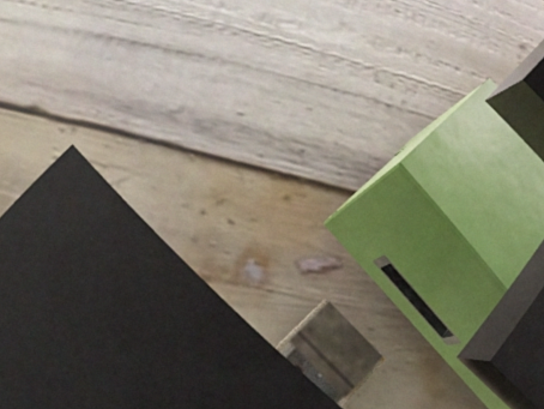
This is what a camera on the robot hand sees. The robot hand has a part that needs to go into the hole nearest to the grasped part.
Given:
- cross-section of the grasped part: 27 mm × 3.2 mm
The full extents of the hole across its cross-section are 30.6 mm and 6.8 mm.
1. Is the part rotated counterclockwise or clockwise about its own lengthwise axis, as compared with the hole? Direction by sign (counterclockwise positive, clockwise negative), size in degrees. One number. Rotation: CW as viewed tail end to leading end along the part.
+6
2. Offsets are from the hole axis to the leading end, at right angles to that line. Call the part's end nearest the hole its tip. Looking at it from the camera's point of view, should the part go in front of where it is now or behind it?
front
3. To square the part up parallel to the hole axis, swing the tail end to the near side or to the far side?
Near side
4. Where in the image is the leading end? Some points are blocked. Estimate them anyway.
[355, 329]
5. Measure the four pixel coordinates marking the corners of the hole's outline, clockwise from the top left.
[379, 268], [390, 263], [454, 336], [442, 338]
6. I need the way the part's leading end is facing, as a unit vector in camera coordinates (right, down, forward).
[0.67, -0.62, 0.40]
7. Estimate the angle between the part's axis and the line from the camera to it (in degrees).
72°
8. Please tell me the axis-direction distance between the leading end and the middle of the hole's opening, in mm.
15.9 mm
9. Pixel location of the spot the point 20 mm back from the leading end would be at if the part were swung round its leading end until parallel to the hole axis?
[313, 374]
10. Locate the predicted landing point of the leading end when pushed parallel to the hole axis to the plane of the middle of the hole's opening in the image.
[385, 295]
